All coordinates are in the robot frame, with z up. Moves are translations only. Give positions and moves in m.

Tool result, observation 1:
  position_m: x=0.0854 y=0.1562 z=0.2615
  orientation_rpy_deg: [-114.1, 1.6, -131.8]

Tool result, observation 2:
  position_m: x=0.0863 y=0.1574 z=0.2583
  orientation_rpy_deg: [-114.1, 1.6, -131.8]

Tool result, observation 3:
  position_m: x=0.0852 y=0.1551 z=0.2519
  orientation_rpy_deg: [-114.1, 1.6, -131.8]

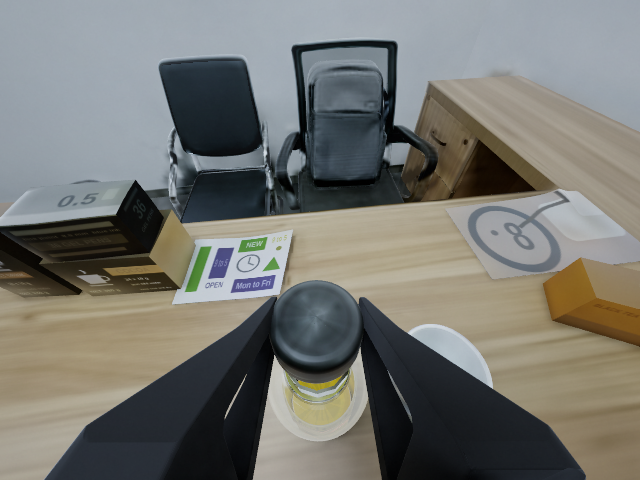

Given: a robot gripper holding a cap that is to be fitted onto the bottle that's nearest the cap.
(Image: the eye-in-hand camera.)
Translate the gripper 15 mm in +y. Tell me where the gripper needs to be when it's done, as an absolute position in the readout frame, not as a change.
x=0.0852 y=0.1701 z=0.2519
